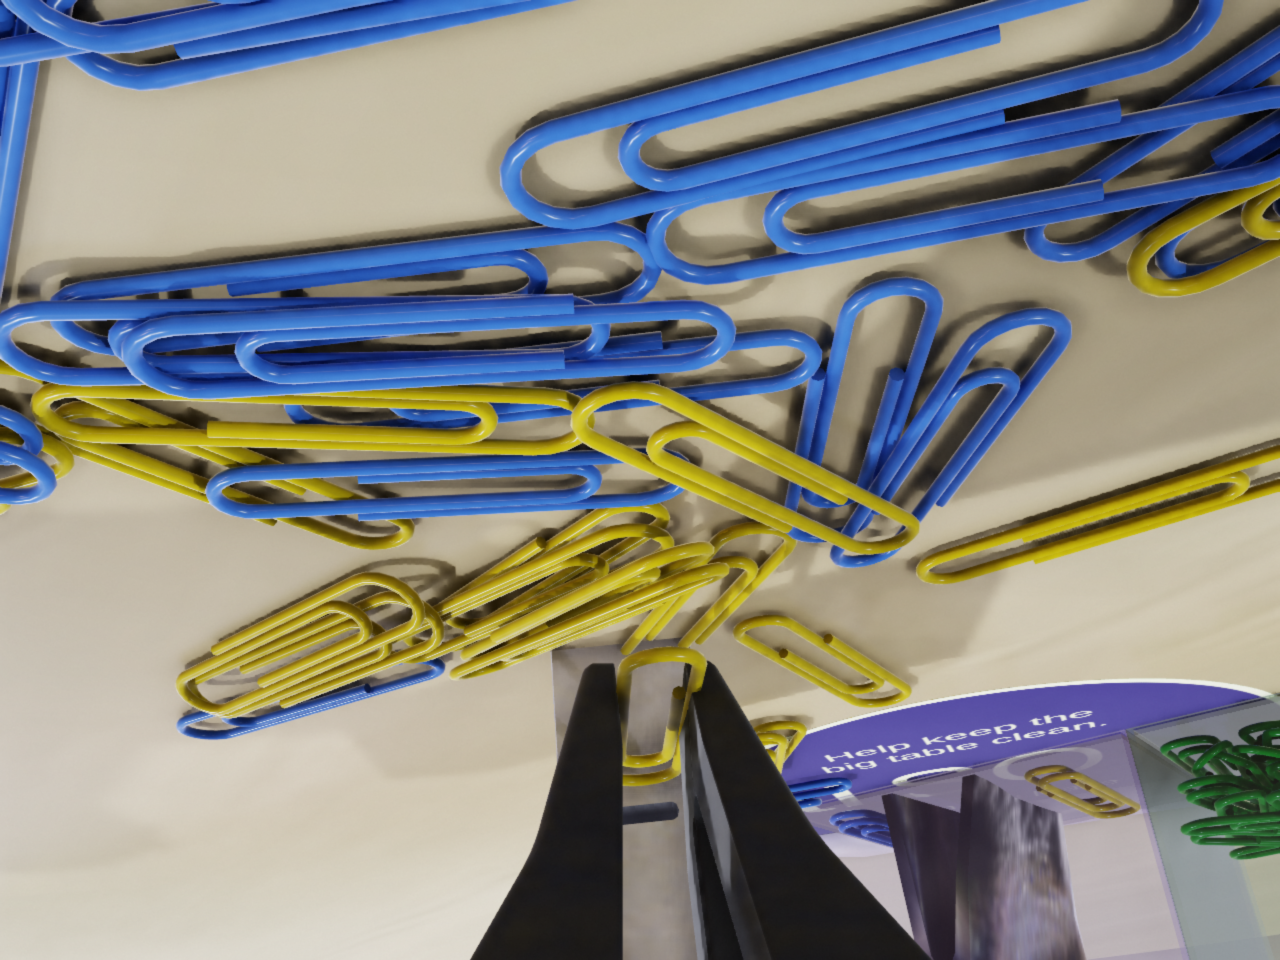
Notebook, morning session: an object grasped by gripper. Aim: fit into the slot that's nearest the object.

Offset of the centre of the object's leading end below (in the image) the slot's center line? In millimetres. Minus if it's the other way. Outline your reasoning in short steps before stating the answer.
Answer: Leading end at (640, 781), slot at (635, 814)
Gap along the axis ≈ 1.2 mm
Pushed straight in, it lands at (641, 783)
Its miss has a component of 30.9 px toward the top of the picture
Scale that way ≈ 7.32 px/mm
Offset = 30.9 / 7.32 = 4.2 mm
So: -4.2
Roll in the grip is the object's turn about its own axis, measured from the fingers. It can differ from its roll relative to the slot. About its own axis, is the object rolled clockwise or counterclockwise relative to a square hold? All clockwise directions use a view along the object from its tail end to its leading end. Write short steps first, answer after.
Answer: Across its leading end, its midline runs from (614, 783) to (667, 779)
Square in the fingers, that would run from (614, 782) to (667, 780)
So it's rolled about 2° counterclockwise
So: counterclockwise
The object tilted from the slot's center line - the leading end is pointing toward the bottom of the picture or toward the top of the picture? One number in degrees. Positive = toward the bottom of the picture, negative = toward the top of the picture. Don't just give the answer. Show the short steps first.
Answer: Leading end at (640, 781)
50 mm back along its center line: (656, 653)
If it were straight, that would be at (615, 654)
The difference has a component of 0.7 px toward the top of the picture
At about 9.42 px/mm, that's 0.7 / 9.42 = 0.1 mm
Its tail end leans asin(0.1 / 50) = 0° that way
So: 0
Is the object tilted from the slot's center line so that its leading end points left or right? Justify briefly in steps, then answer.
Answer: Leading end at (640, 781)
50 mm back along its center line: (656, 653)
If it were straight, that would be at (615, 654)
The difference has a component of 41.2 px right
At about 9.92 px/mm, that's 41.2 / 9.92 = 4.2 mm
Its tail end leans asin(4.2 / 50) = 5° that way, so its leading end points left
So: left
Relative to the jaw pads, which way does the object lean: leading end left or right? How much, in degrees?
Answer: 1 degree right
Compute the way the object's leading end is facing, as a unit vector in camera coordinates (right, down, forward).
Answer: [-0.03, 0.48, 0.88]
